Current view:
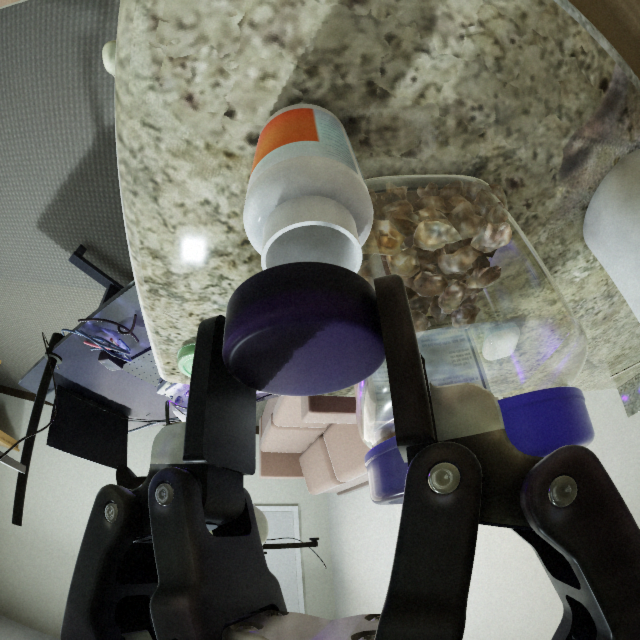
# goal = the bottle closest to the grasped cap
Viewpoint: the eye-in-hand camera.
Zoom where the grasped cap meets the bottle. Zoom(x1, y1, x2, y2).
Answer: zoom(130, 90, 460, 420)
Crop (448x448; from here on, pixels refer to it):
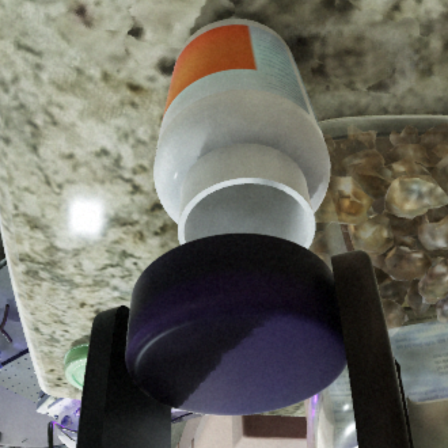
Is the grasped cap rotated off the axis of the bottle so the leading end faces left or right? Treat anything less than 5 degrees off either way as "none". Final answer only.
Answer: none
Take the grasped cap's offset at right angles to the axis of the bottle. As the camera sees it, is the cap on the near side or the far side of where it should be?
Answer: the near side
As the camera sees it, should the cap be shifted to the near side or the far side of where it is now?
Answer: the far side
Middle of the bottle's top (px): x=247, y=233
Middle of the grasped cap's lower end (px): x=235, y=306
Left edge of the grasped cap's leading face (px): x=133, y=314
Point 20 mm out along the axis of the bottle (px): x=251, y=297
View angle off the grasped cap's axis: 53 degrees
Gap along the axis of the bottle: 27.8 mm
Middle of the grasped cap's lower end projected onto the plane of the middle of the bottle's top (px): x=231, y=212
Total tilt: 2 degrees
